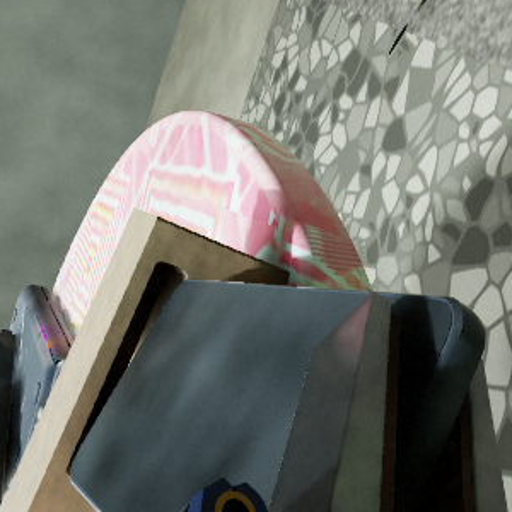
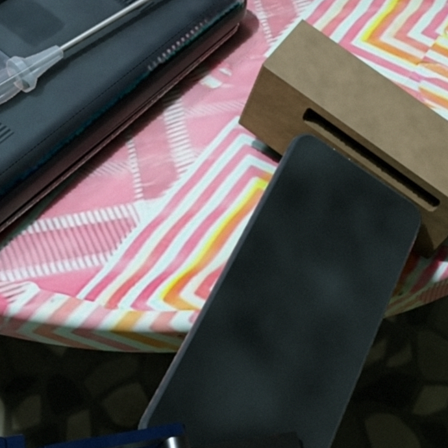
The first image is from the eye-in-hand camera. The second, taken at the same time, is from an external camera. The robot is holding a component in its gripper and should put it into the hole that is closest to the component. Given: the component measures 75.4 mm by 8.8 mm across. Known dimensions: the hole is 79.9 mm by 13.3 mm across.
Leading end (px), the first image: [134, 376]
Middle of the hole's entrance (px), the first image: [128, 370]
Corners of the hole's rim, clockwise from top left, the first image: [157, 258], [190, 271], [98, 484], [63, 475]
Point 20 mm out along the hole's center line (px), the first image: [141, 386]
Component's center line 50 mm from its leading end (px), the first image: [183, 398]
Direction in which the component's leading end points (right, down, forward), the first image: [-0.47, 0.13, 0.88]
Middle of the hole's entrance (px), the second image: [369, 159]
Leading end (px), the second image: [361, 171]
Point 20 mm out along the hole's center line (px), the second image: [349, 187]
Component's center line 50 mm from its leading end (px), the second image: [322, 255]
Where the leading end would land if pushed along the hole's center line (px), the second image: [369, 159]
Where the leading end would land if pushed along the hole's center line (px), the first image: [128, 370]

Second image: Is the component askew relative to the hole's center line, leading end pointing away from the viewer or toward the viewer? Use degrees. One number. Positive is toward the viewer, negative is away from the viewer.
0

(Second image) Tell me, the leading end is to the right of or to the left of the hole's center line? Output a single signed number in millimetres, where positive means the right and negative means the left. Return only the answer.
0.0

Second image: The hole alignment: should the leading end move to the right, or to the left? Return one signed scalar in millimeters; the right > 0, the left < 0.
0.0

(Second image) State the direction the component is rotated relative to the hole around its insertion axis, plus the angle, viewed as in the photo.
clockwise, 11°

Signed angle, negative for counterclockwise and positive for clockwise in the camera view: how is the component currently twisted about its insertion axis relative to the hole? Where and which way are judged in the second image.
11°

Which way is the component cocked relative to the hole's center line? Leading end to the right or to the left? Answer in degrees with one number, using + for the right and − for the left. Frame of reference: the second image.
-9

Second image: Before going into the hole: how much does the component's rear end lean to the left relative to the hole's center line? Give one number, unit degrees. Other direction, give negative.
-9
